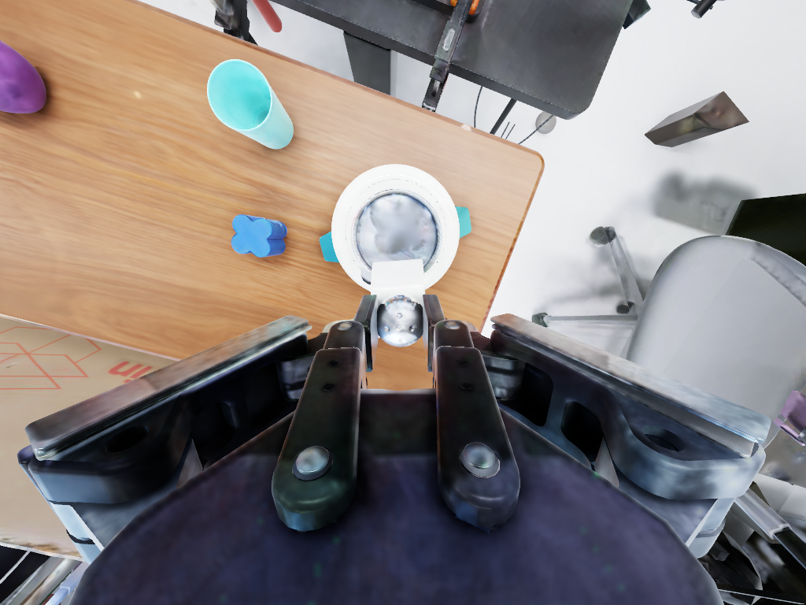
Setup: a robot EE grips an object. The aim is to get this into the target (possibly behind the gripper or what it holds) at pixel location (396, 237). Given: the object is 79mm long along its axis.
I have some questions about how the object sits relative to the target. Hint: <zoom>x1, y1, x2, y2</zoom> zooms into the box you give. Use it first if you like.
<zoom>230, 110, 550, 430</zoom>
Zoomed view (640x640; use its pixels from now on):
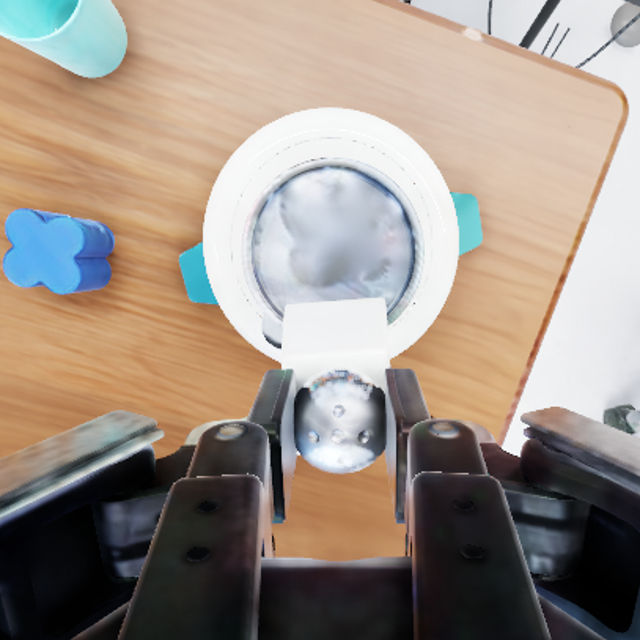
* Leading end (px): [338, 348]
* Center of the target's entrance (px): [333, 254]
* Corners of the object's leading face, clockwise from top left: [284, 303], [384, 296], [389, 390], [294, 396]
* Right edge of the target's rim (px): [415, 254]
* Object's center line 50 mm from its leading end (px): [340, 397]
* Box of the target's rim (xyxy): [251, 167, 414, 335]
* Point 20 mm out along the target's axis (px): [335, 254]
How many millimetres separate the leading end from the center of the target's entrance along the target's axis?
Can't tell exactly when looking along the axis: probably 0 to 19 mm. A look from the side would settle it.
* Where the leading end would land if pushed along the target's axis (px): [337, 347]
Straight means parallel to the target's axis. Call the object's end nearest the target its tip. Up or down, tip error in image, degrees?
Up 7°
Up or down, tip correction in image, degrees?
Down 7°
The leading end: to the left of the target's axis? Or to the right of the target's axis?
Right
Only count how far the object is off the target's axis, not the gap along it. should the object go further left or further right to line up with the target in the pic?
further left
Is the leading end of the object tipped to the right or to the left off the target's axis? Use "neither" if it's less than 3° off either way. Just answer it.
neither
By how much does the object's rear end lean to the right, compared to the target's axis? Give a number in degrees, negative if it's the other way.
-1
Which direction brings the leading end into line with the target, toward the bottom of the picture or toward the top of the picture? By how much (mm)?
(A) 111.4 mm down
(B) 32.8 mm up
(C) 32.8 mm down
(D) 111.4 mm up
B
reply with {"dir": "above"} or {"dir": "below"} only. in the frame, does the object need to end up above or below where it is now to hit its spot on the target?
{"dir": "above"}
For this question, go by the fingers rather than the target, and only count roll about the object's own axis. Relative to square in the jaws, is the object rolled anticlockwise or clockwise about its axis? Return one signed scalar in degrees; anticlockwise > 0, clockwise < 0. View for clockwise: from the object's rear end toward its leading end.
4
